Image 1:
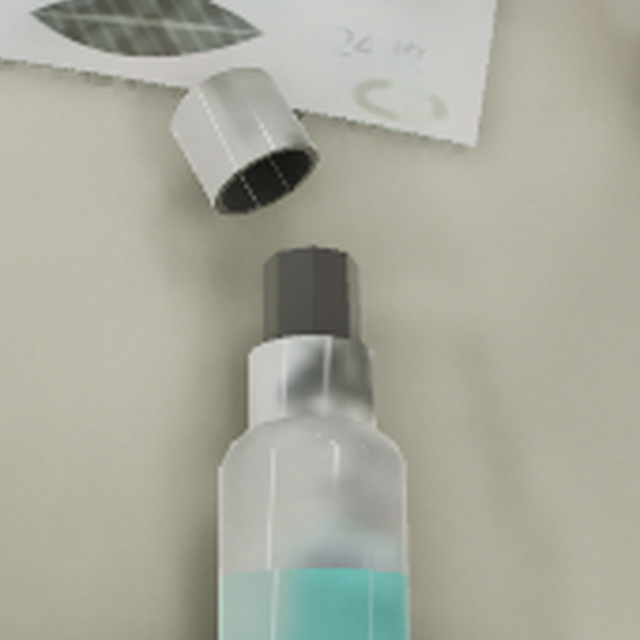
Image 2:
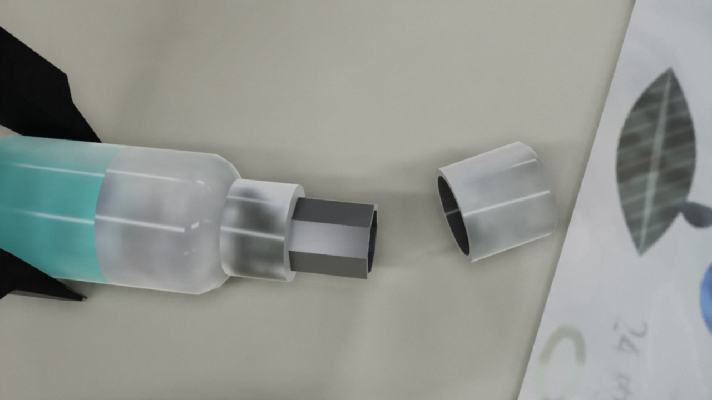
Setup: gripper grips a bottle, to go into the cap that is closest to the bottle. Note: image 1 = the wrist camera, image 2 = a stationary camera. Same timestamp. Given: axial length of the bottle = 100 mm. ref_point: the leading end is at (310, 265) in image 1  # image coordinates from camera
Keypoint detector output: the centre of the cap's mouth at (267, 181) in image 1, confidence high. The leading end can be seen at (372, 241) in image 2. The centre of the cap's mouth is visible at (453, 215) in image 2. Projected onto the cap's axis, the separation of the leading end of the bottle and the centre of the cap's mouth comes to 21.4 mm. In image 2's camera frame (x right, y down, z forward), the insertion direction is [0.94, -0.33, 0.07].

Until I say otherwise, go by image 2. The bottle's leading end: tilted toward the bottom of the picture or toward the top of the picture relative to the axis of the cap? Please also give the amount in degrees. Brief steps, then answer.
Leading end at (372, 241)
50 mm back along its center line: (181, 221)
If it were straight, that would be at (181, 307)
The difference has a component of 83.8 px toward the top of the picture
At about 3.95 px/mm, that's 83.8 / 3.95 = 21.2 mm
Its rear end leans asin(21.2 / 50) = 25° that way, so its leading end points toward the bottom of the picture
Final answer: down, 25°
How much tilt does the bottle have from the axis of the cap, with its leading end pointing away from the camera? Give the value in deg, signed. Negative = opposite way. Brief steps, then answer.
If it were straight, the bottle would be seen about 86° from end-on
It's seen about 96° from end-on
Its rear end leans 96 - 86 = 10° further from the camera, so its leading end points nearer to the camera
Final answer: -10
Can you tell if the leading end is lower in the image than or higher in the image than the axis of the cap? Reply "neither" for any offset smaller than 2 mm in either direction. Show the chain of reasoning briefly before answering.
Leading end at (372, 241), cap at (453, 215)
Gap along the axis ≈ 21.4 mm
Pushed straight in, it lands at (452, 213)
Its miss has a component of 2.4 px toward the top of the picture
Scale that way ≈ 3.97 px/mm
Offset = 2.4 / 3.97 = 0.6 mm
Final answer: neither
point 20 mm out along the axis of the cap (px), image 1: (310, 257)
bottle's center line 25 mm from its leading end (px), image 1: (312, 380)
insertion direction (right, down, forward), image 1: [-0.45, -0.86, 0.24]
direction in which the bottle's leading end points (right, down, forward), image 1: [0.00, -0.97, 0.26]
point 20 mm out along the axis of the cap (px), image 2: (378, 241)
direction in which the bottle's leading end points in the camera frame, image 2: [0.99, 0.10, -0.13]
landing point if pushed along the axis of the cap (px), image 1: (263, 183)
